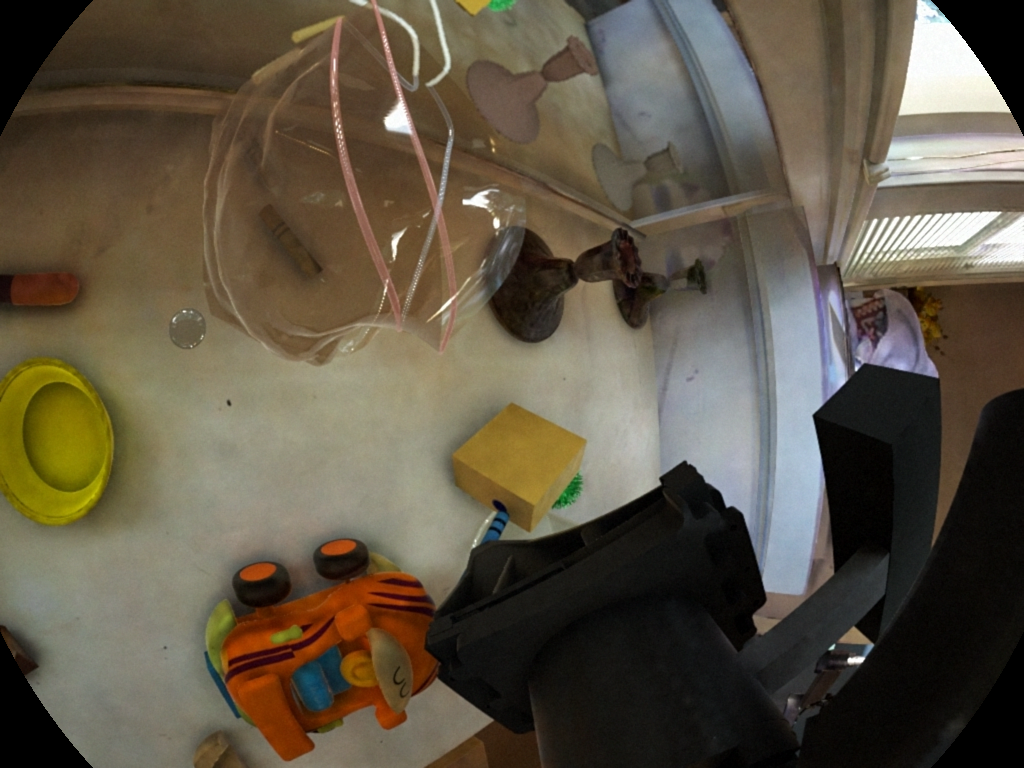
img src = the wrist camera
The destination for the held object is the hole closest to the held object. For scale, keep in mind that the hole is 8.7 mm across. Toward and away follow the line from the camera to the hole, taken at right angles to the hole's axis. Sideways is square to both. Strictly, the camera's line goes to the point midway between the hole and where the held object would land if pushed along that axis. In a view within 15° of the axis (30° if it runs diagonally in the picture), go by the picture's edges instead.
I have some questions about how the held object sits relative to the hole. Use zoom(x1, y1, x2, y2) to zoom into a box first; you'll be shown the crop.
zoom(440, 470, 540, 570)
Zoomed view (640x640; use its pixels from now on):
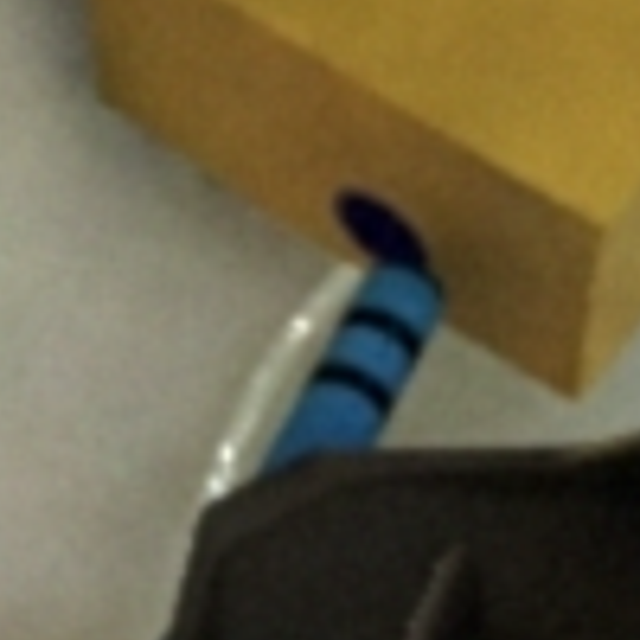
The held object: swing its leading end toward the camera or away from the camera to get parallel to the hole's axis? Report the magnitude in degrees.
toward, 14°
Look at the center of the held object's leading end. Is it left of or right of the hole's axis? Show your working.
Leading end at (408, 284), hole at (381, 232)
Gap along the axis ≈ 3.1 mm
Pushed straight in, it lands at (429, 262)
Its miss has a component of 55.4 px right
Scale that way ≈ 10.92 px/mm
Offset = 55.4 / 10.92 = 5.1 mm
=> right
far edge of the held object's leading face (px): (392, 304)
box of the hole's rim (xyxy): [343, 197, 419, 267]
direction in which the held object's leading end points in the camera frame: [0.34, -0.44, 0.83]
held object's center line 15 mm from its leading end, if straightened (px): (307, 397)
